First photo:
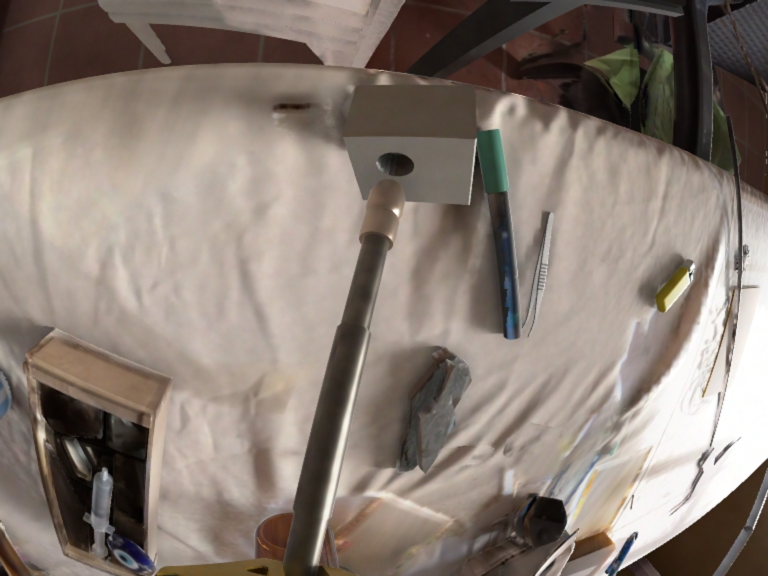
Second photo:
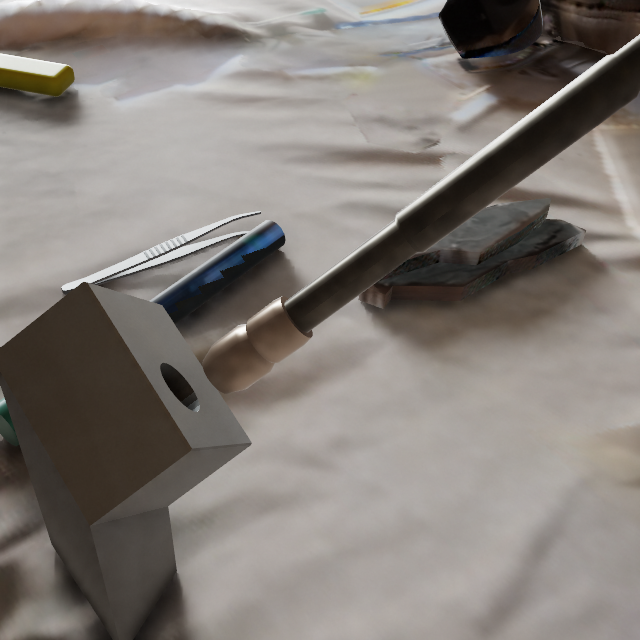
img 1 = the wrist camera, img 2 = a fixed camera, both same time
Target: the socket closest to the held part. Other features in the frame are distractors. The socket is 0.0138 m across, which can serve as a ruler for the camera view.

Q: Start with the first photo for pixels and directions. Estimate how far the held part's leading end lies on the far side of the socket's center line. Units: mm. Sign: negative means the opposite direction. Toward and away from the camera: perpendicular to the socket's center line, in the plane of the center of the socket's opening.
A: 5.5
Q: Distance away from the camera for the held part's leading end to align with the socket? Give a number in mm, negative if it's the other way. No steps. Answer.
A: -5.5
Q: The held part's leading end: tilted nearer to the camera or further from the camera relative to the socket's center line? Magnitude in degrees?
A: further, 7 deg
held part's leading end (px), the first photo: (390, 186)
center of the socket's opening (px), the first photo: (395, 164)
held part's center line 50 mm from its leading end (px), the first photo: (359, 307)
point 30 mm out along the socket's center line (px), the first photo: (384, 235)
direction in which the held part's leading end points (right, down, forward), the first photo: [0.19, -0.87, 0.46]
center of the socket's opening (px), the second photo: (180, 387)
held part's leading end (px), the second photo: (213, 378)
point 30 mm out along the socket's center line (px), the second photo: (281, 309)
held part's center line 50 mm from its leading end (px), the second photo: (381, 253)
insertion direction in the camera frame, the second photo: [-0.79, 0.60, 0.13]
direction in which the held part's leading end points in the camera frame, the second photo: [-0.78, 0.57, 0.27]
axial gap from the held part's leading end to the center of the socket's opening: 6.2 mm
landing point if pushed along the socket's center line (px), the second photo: (193, 393)
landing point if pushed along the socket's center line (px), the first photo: (392, 173)
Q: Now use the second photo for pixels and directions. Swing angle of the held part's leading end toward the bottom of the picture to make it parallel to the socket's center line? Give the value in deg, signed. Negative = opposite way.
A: 0
